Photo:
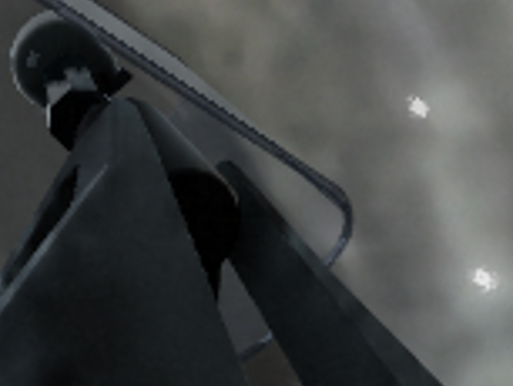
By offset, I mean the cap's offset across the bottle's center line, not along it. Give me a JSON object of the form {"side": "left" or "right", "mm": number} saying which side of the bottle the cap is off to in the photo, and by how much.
{"side": "right", "mm": 6}

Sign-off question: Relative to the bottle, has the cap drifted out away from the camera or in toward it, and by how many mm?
Out away from the camera, 2 mm

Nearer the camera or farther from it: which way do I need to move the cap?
Nearer the camera.
